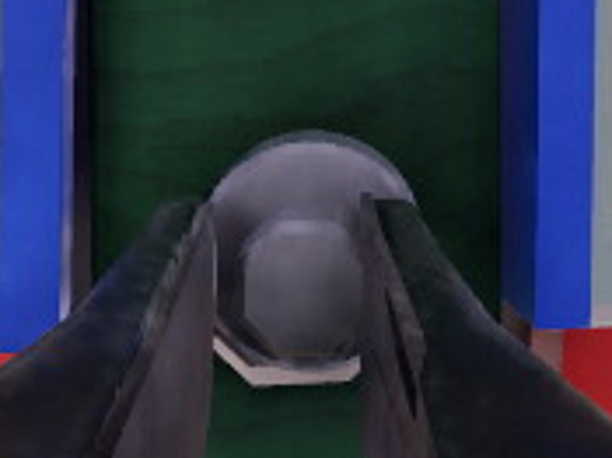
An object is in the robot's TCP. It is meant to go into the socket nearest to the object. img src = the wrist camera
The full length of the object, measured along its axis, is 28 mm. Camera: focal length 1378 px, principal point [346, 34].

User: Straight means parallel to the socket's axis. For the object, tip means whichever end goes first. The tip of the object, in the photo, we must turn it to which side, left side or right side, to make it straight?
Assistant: left

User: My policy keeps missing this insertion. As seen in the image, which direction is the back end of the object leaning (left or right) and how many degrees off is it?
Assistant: Left, 8.3 degrees

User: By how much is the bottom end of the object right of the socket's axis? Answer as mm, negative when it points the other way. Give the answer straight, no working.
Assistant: 0.9

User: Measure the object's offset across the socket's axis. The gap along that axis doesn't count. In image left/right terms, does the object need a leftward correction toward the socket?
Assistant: Yes

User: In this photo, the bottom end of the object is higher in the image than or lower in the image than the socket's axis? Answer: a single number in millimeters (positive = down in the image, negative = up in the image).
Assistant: -4.9

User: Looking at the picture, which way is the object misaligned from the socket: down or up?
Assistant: Up
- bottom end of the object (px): [312, 237]
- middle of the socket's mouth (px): [301, 270]
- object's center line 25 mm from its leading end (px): [306, 286]
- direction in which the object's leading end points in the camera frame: [0.00, -0.05, 1.00]
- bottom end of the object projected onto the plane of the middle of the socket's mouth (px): [308, 230]
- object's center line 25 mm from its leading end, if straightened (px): [342, 286]
